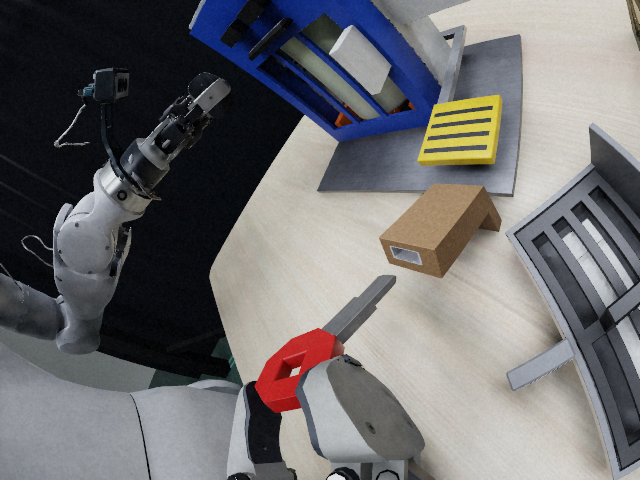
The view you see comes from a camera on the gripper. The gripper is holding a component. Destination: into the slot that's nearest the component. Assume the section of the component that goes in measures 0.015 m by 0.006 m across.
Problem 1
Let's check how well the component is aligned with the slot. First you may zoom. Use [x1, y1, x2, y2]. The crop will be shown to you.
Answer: [310, 220, 470, 380]
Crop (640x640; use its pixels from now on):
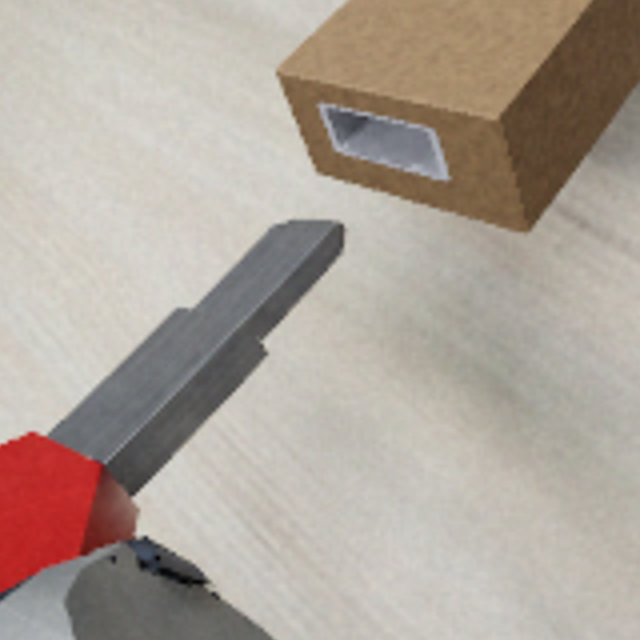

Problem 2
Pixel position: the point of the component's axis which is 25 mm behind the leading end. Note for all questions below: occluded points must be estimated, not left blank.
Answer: [193, 359]

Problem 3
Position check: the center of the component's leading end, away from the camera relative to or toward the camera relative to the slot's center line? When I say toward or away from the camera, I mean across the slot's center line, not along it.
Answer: Away

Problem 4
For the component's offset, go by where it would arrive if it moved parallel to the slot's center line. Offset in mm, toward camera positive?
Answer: -14.8 mm

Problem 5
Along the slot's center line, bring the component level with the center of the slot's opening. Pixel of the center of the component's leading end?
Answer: [349, 193]

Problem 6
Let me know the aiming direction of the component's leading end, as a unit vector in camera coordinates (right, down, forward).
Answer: [0.71, -0.60, 0.37]

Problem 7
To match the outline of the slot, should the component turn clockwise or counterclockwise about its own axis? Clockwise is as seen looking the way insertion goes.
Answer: Clockwise

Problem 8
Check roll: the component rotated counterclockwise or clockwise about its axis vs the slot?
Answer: Counterclockwise

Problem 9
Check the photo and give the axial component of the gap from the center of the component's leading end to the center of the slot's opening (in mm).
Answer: 6.1

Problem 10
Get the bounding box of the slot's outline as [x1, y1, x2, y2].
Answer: [324, 106, 442, 177]

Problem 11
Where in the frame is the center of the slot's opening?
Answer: [382, 141]

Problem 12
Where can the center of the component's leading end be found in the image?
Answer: [321, 223]
